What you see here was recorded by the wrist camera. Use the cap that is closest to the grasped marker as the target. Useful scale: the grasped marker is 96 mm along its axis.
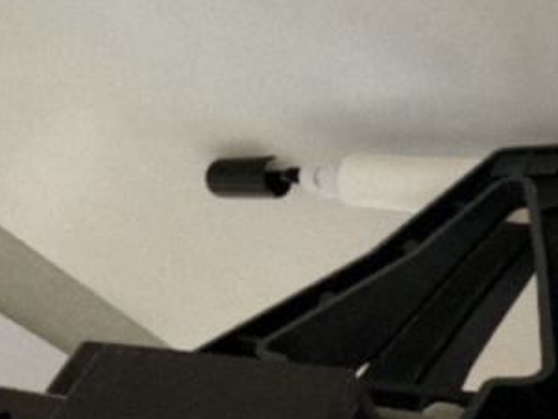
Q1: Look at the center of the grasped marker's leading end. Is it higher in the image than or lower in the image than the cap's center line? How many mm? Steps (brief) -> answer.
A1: Leading end at (282, 174), cap at (278, 176)
Gap along the axis ≈ 9.7 mm
Pushed straight in, it lands at (253, 175)
Its miss has a component of 2.3 px toward the top of the picture
Scale that way ≈ 4.16 px/mm
Offset = 2.3 / 4.16 = 0.6 mm
=> higher, 0.6 mm
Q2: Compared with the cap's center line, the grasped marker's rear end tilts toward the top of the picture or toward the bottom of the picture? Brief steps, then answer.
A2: Leading end at (282, 174)
30 mm back along its center line: (389, 182)
If it were straight, that would be at (384, 171)
The difference has a component of 10.7 px toward the bottom of the picture
At about 4.86 px/mm, that's 10.7 / 4.86 = 2.2 mm
Its rear end leans asin(2.2 / 30) = 4° that way, so its leading end points toward the top of the picture
=> down
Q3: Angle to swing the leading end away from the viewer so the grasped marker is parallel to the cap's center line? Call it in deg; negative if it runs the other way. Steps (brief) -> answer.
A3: If it were straight, the grasped marker would be seen about 45° from end-on
It's seen about 48° from end-on
Its rear end leans 48 - 45 = 3° away from the viewer, so its leading end points toward the viewer
=> 3
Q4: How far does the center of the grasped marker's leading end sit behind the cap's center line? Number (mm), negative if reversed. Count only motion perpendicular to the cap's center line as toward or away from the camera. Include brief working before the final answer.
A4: Leading end at (282, 174), cap at (278, 176)
Gap along the axis ≈ 9.7 mm
Pushed straight in, it lands at (253, 175)
Its miss has a component of 24.8 px toward the viewer
Scale that way ≈ 3.01 px/mm
Offset = 24.8 / 3.01 = 8.2 mm
=> -8.2
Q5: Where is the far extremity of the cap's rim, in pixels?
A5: (291, 176)
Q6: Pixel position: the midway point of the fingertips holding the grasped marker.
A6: (547, 185)
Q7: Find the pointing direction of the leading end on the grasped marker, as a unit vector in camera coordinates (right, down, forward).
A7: [-0.73, -0.01, 0.68]
